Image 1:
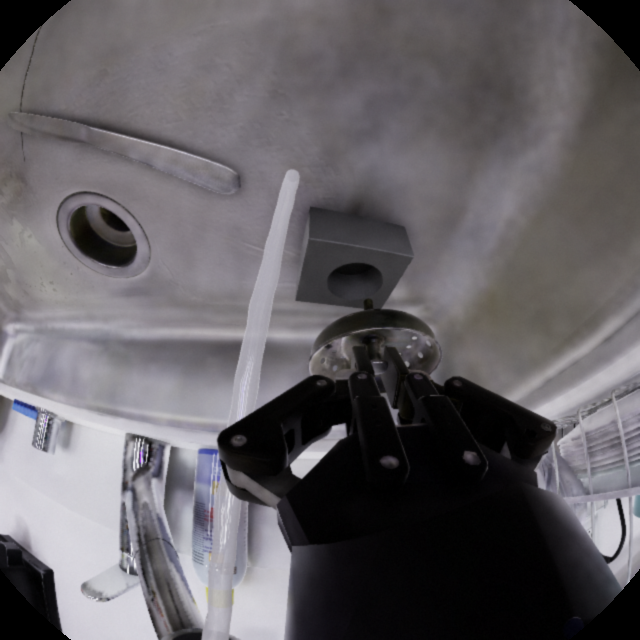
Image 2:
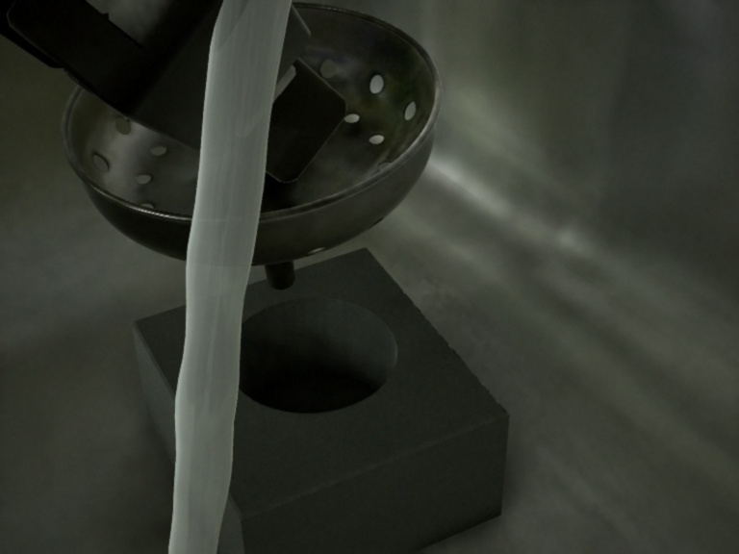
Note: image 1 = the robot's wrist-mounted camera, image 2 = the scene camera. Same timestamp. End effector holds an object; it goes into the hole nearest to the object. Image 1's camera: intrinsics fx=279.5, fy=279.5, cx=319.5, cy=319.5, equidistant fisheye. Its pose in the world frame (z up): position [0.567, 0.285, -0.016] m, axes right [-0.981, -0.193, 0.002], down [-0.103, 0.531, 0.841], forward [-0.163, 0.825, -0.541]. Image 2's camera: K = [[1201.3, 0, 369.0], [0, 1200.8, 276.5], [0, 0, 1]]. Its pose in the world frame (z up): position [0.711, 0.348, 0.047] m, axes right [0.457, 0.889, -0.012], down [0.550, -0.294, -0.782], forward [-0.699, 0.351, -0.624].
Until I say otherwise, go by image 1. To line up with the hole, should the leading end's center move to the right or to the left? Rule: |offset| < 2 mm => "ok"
Left
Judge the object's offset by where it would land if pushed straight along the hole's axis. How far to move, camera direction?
1 mm away from the camera.
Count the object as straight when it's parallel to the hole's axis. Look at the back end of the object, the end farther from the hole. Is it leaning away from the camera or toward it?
Toward it
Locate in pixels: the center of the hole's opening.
(355,282)
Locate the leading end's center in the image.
(367,300)
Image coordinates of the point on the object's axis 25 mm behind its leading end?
(371,330)
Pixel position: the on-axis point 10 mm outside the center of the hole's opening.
(356,293)
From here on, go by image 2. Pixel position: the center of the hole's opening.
(311,352)
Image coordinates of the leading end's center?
(282,282)
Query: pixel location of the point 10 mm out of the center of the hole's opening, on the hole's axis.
(309,320)
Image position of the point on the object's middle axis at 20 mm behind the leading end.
(271,217)
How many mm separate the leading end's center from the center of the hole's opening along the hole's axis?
18 mm
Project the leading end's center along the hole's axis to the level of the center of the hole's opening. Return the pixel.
(286,340)
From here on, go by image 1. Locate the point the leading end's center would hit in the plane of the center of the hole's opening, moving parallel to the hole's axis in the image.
(365,280)
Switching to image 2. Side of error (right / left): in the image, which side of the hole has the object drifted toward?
Left
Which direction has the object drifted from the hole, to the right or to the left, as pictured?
It has drifted to the left.
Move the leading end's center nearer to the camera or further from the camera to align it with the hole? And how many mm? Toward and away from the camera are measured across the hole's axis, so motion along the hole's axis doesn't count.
Nearer, 5 mm
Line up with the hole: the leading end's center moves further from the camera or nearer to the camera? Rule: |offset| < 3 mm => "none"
Nearer
